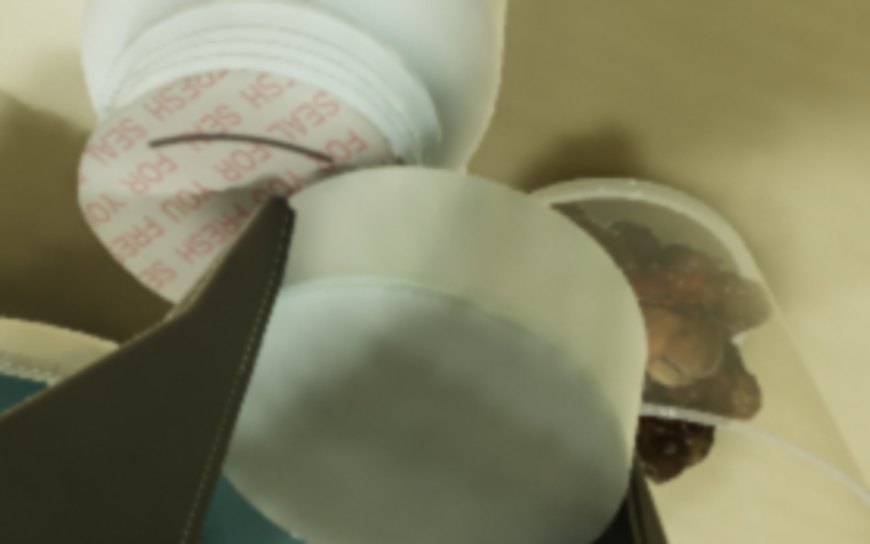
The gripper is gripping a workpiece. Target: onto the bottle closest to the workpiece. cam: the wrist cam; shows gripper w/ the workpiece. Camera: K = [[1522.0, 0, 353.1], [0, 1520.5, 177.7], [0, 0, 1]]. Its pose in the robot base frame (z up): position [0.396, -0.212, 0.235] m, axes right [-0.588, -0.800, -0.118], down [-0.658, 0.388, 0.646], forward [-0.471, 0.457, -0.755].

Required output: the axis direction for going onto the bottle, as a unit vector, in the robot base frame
[0.00, 0.00, -1.00]
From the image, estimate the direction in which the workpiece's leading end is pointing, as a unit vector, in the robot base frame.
[-0.08, -0.09, -0.99]
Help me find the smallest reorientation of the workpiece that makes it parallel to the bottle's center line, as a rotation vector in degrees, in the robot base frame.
[5, -5, 0]
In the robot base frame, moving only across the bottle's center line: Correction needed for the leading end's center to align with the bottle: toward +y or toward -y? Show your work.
Move to the right ≈ -21.7 mm, along [-0.69, -0.72, 0.00]
Move away from the viewer ≈ -6.5 mm, along [-0.72, 0.69, 0.00]
y: -21.7 × -0.72 + -6.5 × 0.69 = 11.1 mm
Final answer: +y
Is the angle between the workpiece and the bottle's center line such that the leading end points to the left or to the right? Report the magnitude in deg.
right, 7°
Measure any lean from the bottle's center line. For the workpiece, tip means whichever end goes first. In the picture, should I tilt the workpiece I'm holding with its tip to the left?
Yes
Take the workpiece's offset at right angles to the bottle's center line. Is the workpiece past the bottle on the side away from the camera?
Yes
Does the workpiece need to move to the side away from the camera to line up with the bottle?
No
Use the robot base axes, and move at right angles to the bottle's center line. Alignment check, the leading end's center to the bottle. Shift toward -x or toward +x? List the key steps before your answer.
Move to the right ≈ -21.7 mm, along [-0.69, -0.72, 0.00]
Move away from the viewer ≈ -6.5 mm, along [-0.72, 0.69, 0.00]
x: -21.7 × -0.69 + -6.5 × -0.72 = 19.7 mm
Final answer: +x
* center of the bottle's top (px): [251, 215]
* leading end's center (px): [437, 327]
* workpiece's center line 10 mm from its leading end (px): [418, 395]
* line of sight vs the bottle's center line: 43°
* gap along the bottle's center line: 5.3 mm
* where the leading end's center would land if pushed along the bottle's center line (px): [441, 292]
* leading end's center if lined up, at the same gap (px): [243, 249]
